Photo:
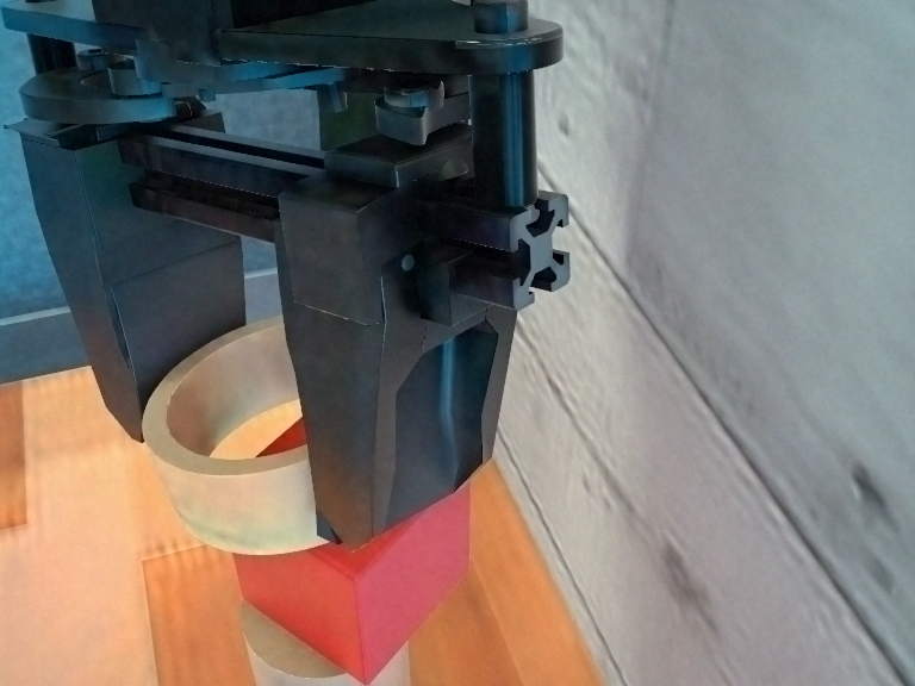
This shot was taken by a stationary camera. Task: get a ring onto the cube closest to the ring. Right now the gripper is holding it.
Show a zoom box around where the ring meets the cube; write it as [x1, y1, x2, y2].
[0, 176, 510, 686]
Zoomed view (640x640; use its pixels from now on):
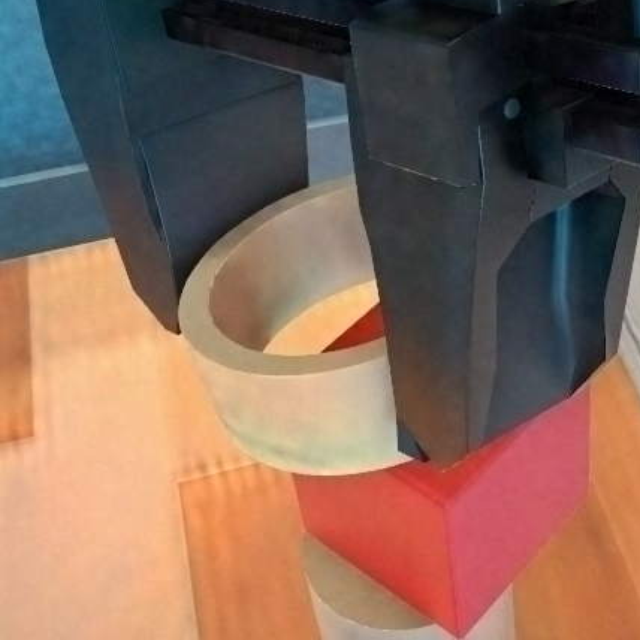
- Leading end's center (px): (380, 356)
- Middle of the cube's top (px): (434, 373)
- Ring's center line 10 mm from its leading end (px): (358, 292)
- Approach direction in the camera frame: [0.00, 0.73, 0.68]
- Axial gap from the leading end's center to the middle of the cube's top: 5.5 mm
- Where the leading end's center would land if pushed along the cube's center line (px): (385, 384)
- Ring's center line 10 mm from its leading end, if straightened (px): (372, 300)
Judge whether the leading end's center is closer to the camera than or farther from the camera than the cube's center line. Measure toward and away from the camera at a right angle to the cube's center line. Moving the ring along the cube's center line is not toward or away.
Closer
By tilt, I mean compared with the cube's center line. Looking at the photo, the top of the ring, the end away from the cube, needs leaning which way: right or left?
right
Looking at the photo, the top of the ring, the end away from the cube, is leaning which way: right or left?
left
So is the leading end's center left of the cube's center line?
Yes
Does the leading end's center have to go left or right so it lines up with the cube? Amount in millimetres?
6.3 mm right
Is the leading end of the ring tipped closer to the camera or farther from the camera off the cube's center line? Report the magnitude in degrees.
11° closer
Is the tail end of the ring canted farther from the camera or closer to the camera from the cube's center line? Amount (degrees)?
11° farther
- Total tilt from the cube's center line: 14°
